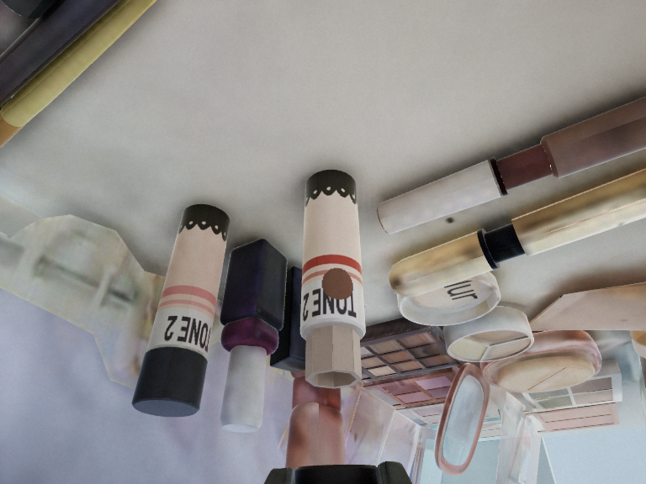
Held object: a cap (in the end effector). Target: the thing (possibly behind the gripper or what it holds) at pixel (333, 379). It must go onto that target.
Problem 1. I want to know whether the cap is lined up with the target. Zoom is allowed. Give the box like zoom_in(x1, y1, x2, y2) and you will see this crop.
zoom_in(230, 284, 430, 484)
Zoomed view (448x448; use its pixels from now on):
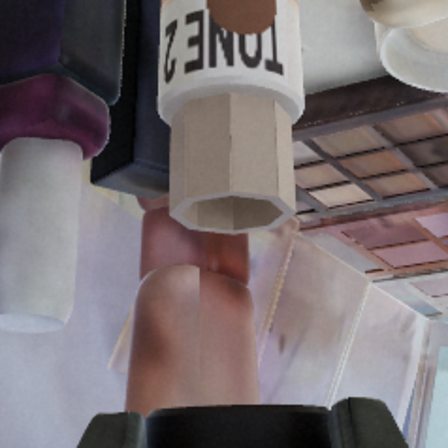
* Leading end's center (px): (238, 409)
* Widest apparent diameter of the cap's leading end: 189 px
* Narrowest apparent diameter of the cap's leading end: 10 px
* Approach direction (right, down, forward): [0.00, -0.80, 0.60]
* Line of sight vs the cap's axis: 87°
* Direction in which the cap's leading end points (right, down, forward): [-0.02, -0.86, 0.51]
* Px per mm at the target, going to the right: 8.3
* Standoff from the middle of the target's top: 0.022 m
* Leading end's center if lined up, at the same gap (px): (235, 414)
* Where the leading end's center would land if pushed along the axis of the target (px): (235, 205)
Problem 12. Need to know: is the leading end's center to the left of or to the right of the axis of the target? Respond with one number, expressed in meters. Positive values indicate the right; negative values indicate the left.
0.000
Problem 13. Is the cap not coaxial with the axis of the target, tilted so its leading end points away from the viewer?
No
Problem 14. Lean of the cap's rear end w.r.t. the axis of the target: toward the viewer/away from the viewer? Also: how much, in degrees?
Away, 6°
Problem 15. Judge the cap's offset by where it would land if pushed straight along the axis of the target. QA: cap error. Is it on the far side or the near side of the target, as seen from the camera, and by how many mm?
Near side, 3 mm
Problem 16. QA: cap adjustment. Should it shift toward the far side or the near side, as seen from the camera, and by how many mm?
Far side, 3 mm
